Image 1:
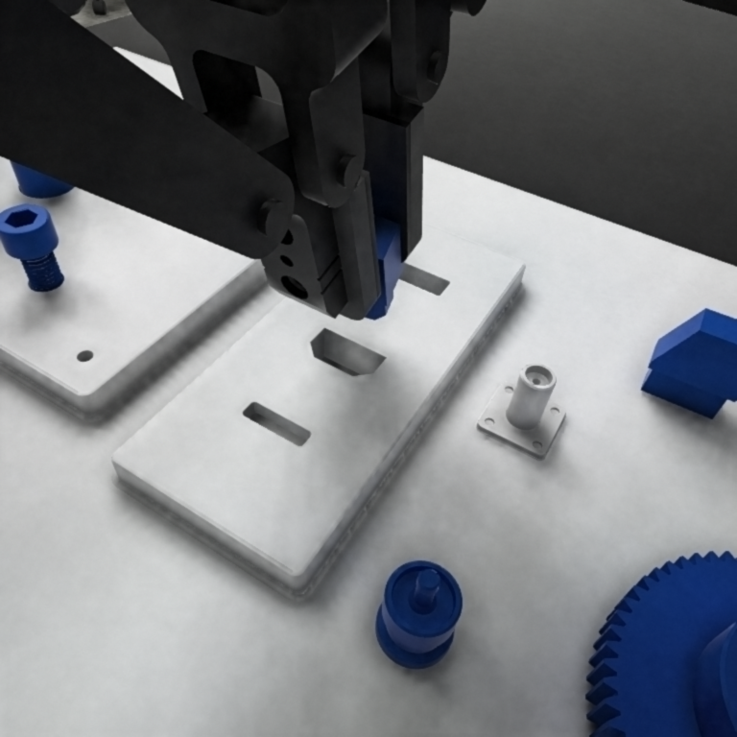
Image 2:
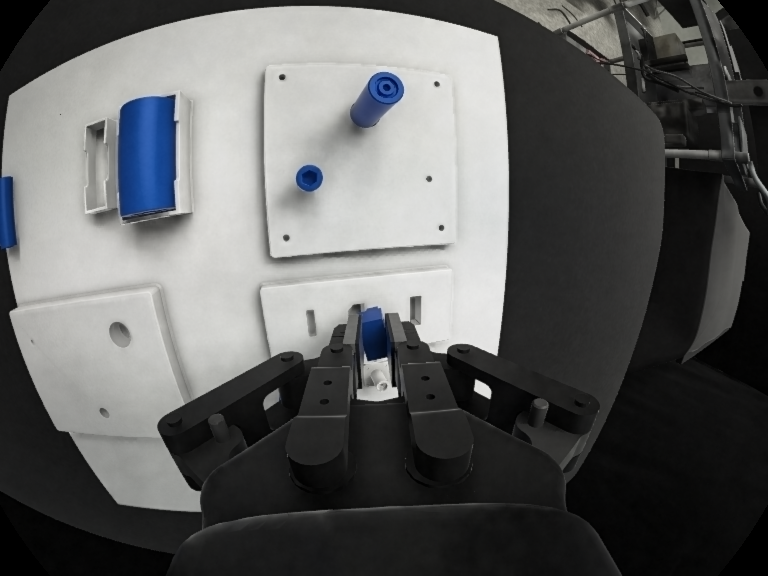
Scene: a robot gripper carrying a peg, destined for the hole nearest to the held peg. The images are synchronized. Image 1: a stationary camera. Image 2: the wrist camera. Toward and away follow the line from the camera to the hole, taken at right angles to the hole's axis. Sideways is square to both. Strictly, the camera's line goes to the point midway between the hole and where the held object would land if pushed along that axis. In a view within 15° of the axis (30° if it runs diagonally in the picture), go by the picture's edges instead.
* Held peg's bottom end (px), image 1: [356, 301]
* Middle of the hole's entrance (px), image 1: [344, 353]
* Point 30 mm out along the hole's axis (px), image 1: [349, 257]
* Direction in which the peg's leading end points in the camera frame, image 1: [0.07, 0.52, 0.85]
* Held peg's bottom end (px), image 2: [373, 321]
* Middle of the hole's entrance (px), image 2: [356, 319]
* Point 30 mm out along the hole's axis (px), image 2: [368, 340]
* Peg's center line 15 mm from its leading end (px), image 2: [374, 332]
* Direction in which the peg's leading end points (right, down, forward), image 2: [-0.05, -0.27, 0.96]
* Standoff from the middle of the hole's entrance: 11 mm
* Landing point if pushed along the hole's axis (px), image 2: [369, 314]
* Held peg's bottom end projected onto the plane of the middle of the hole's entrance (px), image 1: [354, 332]
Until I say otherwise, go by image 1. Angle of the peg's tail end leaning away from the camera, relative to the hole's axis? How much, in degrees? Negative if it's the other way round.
-11
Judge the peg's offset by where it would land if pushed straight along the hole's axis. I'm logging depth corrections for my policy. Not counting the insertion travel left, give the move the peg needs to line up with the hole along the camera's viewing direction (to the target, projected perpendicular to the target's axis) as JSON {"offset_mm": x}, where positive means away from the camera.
{"offset_mm": -8}
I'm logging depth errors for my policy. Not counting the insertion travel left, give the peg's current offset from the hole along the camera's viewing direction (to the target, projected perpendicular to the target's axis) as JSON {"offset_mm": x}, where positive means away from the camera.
{"offset_mm": 8}
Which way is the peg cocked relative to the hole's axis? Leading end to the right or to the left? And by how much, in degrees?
7° right
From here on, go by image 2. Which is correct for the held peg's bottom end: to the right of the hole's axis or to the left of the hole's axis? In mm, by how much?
8 mm right
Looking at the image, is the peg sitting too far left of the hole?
No
